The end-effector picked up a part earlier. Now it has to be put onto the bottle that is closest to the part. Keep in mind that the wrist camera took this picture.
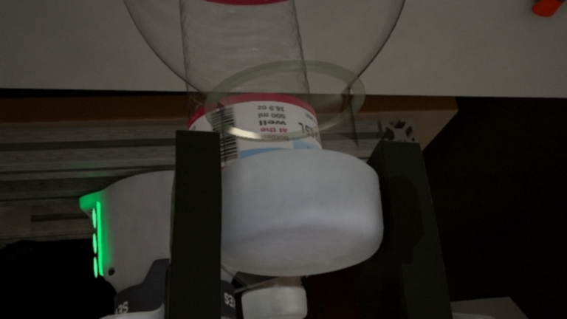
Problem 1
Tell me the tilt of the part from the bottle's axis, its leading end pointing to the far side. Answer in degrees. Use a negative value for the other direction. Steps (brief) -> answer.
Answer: If it were straight, the part would be seen about 70° from end-on
It's seen about 66° from end-on
Its rear end leans 70 - 66 = 4° to the near side, so its leading end points to the far side
Final answer: 4
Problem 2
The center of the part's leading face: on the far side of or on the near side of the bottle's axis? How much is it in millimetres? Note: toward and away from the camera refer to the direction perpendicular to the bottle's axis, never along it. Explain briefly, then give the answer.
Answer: Leading end at (293, 187), bottle at (292, 161)
Gap along the axis ≈ 3.8 mm
Pushed straight on, it lands at (290, 166)
Its miss has a component of 4.9 px to the far side
Scale that way ≈ 2.28 px/mm
Offset = 4.9 / 2.28 = 2.1 mm
Final answer: Far side, 2.1 mm
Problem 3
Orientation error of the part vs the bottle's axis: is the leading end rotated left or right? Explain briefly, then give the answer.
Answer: Leading end at (293, 187)
10 mm back along its center line: (296, 244)
If it were straight, that would be at (300, 245)
The difference has a component of 3.4 px left
At about 6.26 px/mm, that's 3.4 / 6.26 = 0.5 mm
Its rear end leans asin(0.5 / 10) = 3° that way, so its leading end points right
Final answer: Right
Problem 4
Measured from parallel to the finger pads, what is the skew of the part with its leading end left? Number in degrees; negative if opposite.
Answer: 1
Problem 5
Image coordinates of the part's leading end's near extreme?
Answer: (288, 147)
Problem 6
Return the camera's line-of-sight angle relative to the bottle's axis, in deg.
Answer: 67°
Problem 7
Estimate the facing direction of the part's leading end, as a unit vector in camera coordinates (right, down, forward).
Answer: [-0.05, -0.89, 0.46]
